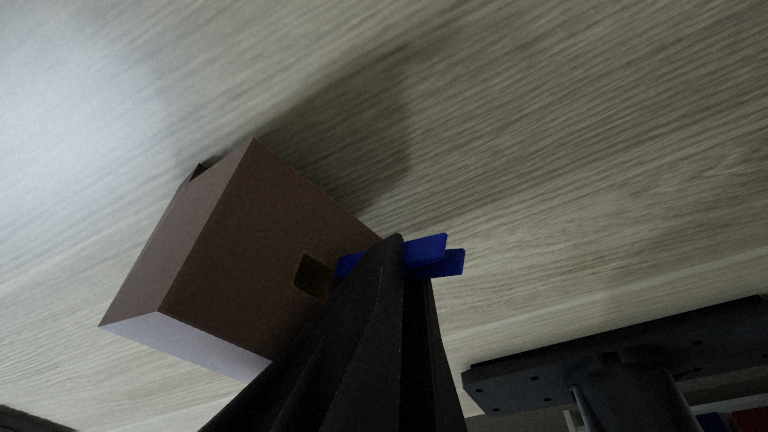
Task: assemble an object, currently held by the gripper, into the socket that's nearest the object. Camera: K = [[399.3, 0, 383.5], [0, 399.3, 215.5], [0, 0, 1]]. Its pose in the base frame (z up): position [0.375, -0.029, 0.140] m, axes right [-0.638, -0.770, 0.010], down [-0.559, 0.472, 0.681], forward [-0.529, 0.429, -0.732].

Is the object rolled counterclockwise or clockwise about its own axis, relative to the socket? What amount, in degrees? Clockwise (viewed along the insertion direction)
0°

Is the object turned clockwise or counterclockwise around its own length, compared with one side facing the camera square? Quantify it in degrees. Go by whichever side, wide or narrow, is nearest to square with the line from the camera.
35° clockwise

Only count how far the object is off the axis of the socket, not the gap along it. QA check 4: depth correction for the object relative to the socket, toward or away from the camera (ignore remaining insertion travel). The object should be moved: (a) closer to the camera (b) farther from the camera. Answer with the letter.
a

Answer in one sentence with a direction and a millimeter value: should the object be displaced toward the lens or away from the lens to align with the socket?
It should be displaced 11.2 mm toward the lens.

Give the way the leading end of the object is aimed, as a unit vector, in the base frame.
[0.00, 0.94, -0.34]

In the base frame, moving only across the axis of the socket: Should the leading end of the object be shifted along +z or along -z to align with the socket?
+z

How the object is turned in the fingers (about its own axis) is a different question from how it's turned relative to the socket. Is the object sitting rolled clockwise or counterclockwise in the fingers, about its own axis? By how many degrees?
1° counterclockwise

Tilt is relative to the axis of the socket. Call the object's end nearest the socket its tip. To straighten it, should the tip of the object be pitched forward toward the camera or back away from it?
The tip should be pitched forward toward the camera.

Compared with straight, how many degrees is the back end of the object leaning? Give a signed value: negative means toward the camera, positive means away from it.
-2°

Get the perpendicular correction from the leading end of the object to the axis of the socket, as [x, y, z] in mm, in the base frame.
[9.2, 1.9, 6.1]

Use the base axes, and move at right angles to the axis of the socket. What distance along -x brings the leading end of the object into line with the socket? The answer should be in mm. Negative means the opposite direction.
-9.2

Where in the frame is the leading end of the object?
(345, 272)

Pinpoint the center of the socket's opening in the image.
(314, 277)

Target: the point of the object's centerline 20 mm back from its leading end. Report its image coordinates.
(387, 265)

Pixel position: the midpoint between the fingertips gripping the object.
(398, 252)

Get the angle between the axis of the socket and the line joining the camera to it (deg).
39

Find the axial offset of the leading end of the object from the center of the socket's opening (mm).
2.9

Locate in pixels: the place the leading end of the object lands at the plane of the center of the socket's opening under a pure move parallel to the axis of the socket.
(339, 274)
